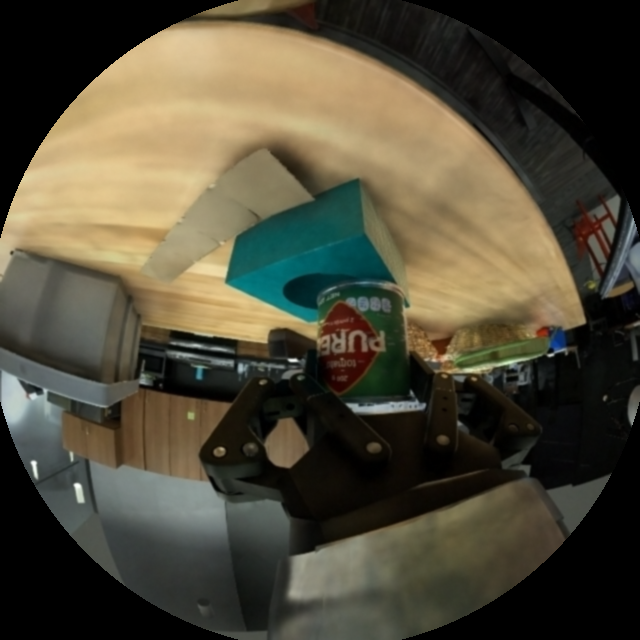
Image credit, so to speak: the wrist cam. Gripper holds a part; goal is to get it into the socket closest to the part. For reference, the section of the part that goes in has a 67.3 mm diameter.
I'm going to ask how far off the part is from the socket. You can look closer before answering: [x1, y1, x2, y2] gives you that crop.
[220, 210, 490, 480]
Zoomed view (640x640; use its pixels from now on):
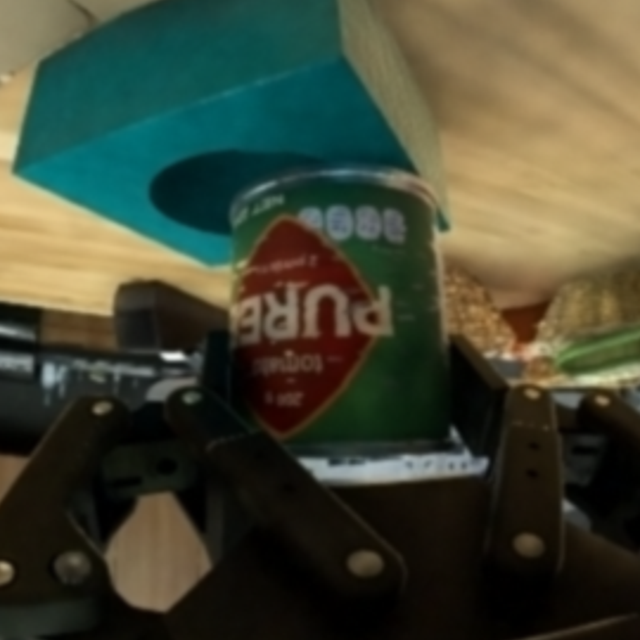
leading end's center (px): (334, 211)
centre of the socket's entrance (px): (255, 201)
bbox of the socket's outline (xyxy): [148, 148, 362, 238]
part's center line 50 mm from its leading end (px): (338, 367)
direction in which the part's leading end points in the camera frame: [0.03, -0.95, 0.32]
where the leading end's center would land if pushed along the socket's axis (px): (333, 205)
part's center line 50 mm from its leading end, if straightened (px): (336, 367)

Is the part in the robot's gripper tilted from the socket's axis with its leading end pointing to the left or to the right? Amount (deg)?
left, 1°

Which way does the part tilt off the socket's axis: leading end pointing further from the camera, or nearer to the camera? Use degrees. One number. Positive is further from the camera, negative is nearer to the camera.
1
